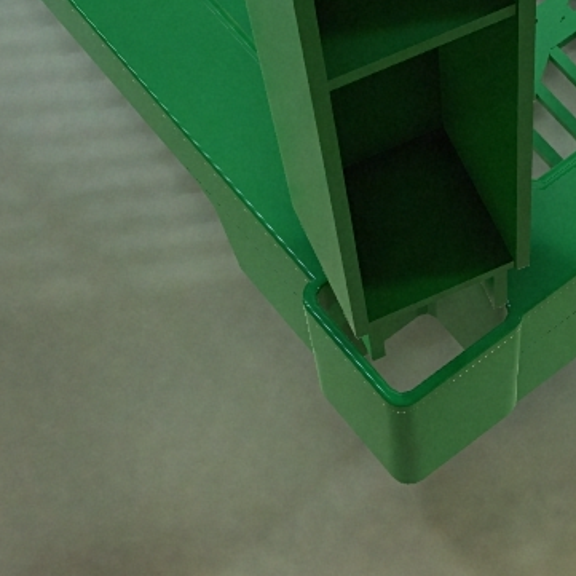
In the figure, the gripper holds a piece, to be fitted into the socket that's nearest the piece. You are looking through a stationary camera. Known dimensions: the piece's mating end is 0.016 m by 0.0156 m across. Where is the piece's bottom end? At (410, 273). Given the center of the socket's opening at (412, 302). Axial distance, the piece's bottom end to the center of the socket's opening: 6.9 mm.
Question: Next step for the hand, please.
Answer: Twist the piece 14° counterclockwise, as seen from its rear end. Then push it straight in.
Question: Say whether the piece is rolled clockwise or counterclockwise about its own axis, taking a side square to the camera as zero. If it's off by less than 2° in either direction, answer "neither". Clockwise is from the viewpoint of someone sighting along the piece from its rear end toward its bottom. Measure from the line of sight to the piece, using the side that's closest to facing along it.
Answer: counterclockwise
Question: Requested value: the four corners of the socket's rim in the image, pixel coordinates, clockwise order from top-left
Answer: (309, 293), (423, 211), (514, 312), (400, 398)
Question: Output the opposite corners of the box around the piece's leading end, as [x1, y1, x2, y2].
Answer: [315, 187, 507, 362]
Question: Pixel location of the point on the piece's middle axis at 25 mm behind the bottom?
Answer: (397, 158)
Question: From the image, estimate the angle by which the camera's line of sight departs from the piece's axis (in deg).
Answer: 26
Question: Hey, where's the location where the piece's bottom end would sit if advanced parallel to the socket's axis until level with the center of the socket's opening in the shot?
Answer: (412, 300)
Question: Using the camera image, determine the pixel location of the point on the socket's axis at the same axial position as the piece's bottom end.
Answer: (410, 275)
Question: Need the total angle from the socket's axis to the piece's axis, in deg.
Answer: 1
